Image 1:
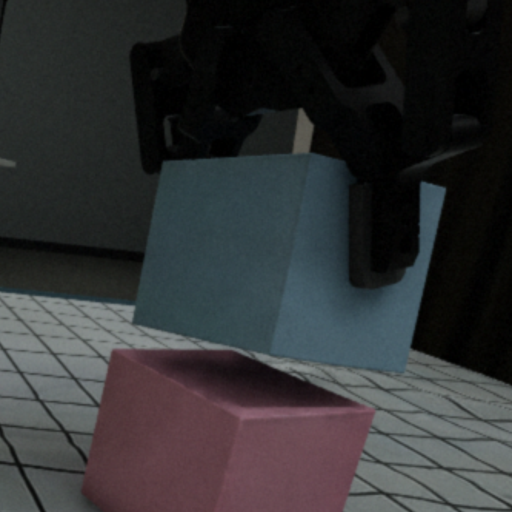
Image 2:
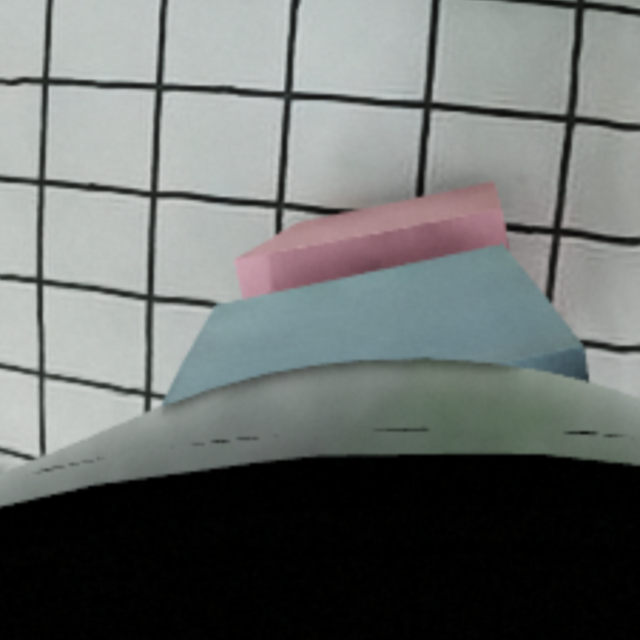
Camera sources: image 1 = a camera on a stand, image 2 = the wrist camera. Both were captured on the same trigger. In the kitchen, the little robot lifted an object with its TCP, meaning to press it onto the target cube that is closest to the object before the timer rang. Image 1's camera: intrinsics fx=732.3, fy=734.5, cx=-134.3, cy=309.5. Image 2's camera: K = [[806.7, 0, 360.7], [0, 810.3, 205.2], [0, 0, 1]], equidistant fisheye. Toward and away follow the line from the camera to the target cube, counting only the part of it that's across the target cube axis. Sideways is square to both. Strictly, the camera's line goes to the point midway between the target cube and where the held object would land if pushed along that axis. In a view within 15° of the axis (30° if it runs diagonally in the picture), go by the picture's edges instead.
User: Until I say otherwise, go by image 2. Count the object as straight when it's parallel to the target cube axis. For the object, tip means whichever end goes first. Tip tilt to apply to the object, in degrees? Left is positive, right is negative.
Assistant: -9°

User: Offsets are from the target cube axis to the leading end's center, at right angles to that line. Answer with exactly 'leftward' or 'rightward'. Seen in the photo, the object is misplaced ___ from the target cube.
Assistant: rightward

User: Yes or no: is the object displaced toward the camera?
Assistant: No

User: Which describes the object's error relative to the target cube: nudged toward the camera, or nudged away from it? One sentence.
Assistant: It's nudged away from the camera.
